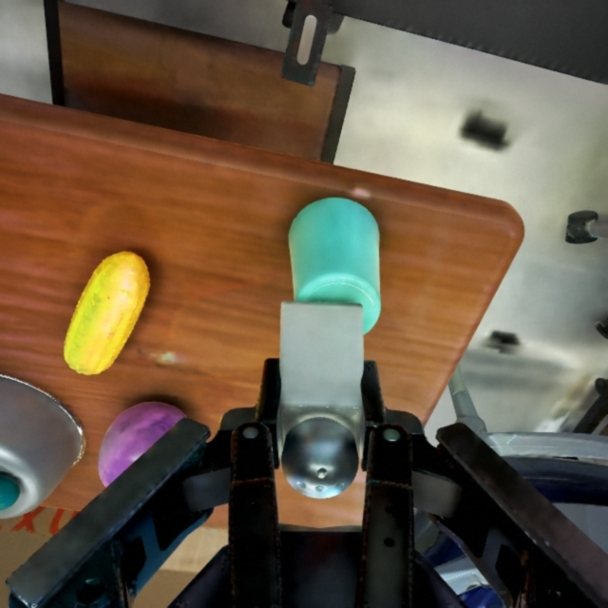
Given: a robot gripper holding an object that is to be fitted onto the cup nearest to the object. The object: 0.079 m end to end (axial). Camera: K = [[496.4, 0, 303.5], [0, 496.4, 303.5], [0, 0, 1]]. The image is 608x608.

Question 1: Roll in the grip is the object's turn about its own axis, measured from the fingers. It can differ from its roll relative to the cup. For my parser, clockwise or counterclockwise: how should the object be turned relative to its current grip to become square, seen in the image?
counterclockwise
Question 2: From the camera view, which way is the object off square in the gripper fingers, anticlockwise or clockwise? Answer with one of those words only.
clockwise
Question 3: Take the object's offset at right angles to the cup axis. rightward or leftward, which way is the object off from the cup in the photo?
leftward
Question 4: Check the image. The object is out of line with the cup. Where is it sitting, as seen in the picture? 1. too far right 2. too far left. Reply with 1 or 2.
2
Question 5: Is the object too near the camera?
No
